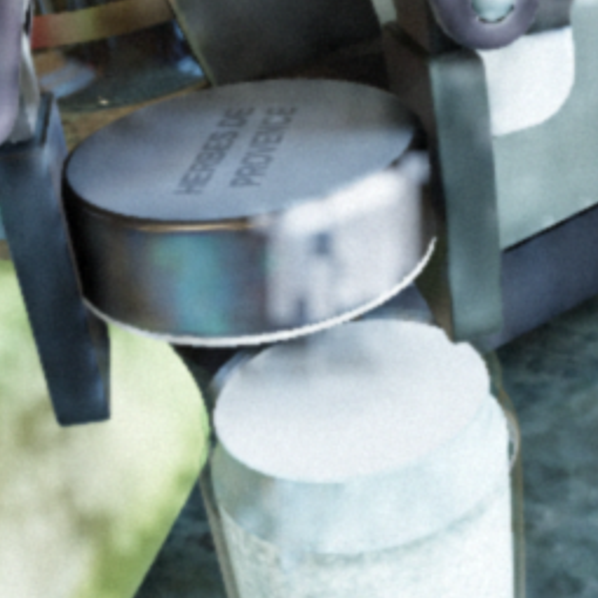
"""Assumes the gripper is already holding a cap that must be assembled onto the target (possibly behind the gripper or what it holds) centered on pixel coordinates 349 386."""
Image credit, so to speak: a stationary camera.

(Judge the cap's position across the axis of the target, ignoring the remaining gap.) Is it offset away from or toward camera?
Away

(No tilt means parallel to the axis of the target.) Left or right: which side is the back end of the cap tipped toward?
Right

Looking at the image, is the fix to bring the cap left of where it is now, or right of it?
The fix is to bring it right.

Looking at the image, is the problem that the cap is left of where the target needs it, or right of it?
It's left of it.
